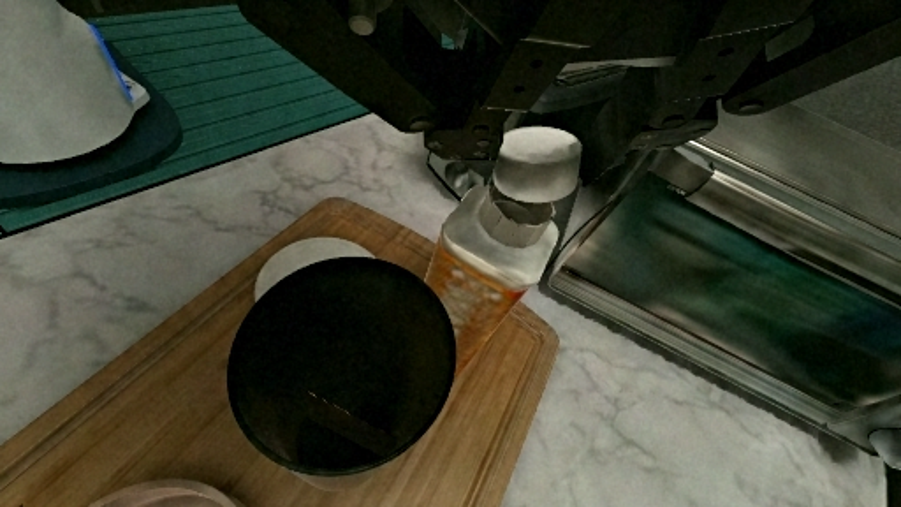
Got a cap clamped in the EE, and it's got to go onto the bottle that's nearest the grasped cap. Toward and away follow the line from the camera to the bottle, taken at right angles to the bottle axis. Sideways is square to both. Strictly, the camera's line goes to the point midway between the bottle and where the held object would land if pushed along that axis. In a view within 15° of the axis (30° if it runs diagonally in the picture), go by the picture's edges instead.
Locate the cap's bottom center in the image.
(534, 181)

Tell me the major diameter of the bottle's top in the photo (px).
70 px

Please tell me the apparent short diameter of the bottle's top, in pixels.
45 px

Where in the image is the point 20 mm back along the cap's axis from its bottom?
(538, 144)

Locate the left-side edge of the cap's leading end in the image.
(495, 174)

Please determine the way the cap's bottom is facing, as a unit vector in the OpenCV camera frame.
[0.06, 0.74, 0.67]

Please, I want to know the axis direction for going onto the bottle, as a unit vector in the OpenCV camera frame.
[-0.24, 0.59, 0.77]

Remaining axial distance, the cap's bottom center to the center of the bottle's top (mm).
8.6 mm

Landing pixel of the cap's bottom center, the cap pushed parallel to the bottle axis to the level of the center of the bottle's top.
(527, 192)

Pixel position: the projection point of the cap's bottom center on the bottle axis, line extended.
(529, 188)

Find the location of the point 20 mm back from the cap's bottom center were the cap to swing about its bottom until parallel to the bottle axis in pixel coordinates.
(551, 149)

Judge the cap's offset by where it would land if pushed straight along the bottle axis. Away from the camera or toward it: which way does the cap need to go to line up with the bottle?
toward

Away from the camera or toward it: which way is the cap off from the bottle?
away

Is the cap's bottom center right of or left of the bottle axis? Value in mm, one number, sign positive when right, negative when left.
0.4

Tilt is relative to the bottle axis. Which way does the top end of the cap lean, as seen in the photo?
Left

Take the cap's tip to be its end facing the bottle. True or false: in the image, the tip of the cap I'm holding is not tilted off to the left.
True
